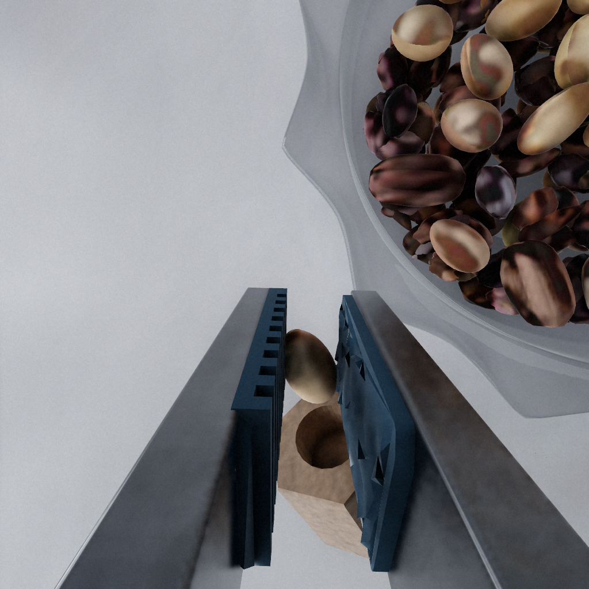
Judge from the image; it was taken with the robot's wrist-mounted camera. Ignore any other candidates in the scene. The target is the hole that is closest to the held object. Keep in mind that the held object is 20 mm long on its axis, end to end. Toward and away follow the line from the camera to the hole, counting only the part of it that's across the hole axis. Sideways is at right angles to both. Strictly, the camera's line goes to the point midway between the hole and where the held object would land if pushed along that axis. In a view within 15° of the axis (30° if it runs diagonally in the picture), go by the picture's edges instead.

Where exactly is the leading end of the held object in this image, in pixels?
(322, 397)

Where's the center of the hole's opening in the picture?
(325, 434)

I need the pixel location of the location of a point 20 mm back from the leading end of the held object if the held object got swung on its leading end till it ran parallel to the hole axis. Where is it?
(291, 341)

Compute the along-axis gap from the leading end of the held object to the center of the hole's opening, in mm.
10.3 mm

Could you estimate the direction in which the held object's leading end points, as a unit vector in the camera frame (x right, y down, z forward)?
[0.37, 0.85, 0.37]

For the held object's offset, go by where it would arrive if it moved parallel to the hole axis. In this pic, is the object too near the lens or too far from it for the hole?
Too far

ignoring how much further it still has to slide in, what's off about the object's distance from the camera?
it's too far

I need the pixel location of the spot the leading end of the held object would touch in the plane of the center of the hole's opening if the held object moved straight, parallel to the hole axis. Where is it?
(335, 420)

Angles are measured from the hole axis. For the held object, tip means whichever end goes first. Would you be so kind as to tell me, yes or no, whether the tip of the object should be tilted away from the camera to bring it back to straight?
Yes
